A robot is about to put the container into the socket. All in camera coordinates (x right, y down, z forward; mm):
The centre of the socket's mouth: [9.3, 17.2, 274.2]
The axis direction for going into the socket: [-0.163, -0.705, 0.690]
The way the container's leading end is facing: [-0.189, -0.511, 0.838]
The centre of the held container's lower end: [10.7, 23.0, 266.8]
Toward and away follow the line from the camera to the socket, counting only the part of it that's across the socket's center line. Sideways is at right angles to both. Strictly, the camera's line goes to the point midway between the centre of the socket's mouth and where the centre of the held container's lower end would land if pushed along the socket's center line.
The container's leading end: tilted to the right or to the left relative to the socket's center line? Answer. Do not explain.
left
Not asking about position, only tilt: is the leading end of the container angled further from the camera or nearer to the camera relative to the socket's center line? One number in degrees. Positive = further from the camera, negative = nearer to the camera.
13
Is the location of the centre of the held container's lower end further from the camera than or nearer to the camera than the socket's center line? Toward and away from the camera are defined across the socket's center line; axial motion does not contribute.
nearer
